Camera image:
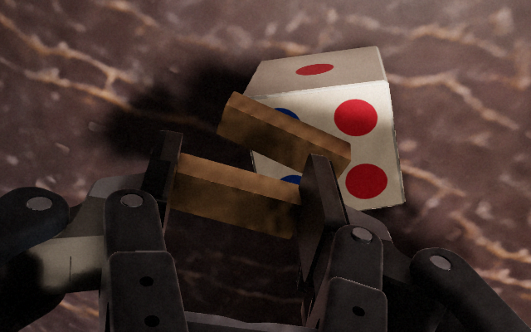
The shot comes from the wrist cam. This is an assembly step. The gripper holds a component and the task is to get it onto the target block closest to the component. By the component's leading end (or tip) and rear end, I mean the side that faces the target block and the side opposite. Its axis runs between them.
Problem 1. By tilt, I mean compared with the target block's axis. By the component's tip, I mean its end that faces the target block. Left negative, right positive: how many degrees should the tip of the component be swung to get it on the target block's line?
10°
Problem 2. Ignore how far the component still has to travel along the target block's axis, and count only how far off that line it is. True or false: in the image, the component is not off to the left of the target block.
False
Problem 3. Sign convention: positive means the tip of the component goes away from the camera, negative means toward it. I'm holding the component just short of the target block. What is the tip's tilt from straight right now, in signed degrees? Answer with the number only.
4
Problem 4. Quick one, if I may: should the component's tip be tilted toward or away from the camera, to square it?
Toward
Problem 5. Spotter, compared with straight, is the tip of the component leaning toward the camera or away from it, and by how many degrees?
Away from the camera, 4°
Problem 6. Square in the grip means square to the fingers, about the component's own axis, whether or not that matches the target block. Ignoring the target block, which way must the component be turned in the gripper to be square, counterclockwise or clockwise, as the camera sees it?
It must be turned counterclockwise in the gripper.
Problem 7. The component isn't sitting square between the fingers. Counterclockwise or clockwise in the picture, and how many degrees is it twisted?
Clockwise, 7°
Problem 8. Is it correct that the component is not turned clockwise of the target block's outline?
Yes
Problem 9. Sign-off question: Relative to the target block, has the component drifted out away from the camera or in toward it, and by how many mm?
Out away from the camera, 12 mm
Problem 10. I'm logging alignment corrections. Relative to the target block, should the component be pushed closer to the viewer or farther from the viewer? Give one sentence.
It should be pushed closer to the viewer.
